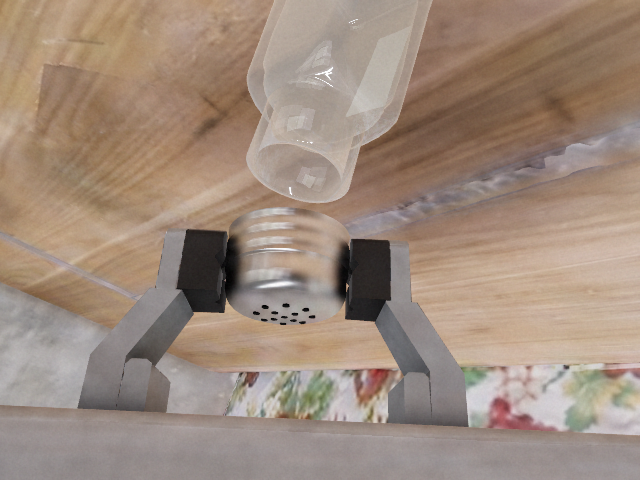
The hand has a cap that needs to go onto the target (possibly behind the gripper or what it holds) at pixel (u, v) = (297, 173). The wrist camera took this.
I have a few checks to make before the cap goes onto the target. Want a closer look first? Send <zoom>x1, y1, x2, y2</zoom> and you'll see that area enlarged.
<zoom>170, 60, 490, 380</zoom>
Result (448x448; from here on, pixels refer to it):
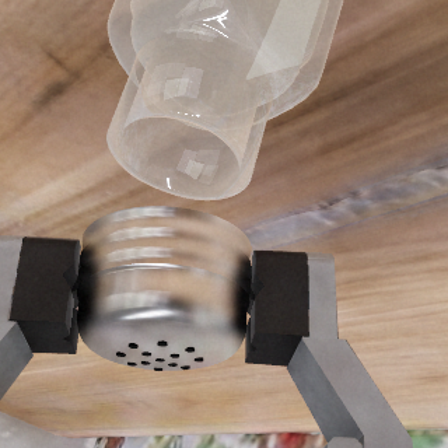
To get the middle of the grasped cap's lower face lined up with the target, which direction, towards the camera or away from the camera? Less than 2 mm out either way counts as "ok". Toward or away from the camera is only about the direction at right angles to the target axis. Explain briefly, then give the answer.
Leading end at (167, 249), target at (179, 158)
Gap along the axis ≈ 18.6 mm
Pushed straight on, it lands at (191, 171)
Its miss has a component of 8.8 px away from the camera
Scale that way ≈ 2.68 px/mm
Offset = 8.8 / 2.68 = 3.3 mm
So: towards
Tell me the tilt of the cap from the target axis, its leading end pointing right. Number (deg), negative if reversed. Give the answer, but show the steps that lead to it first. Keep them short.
Leading end at (167, 249)
20 mm back along its center line: (160, 347)
If it were straight, that would be at (137, 343)
The difference has a component of 23.5 px right
At about 5.51 px/mm, that's 23.5 / 5.51 = 4.3 mm
Its tail end leans asin(4.3 / 20) = 12° that way, so its leading end points left
So: -12
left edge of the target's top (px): (106, 134)
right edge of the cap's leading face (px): (248, 258)
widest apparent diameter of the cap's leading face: 169 px
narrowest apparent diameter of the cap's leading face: 77 px
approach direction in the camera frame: [0.24, -0.86, 0.45]
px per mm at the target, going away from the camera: 2.7
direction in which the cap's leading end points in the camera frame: [0.03, -0.89, 0.45]
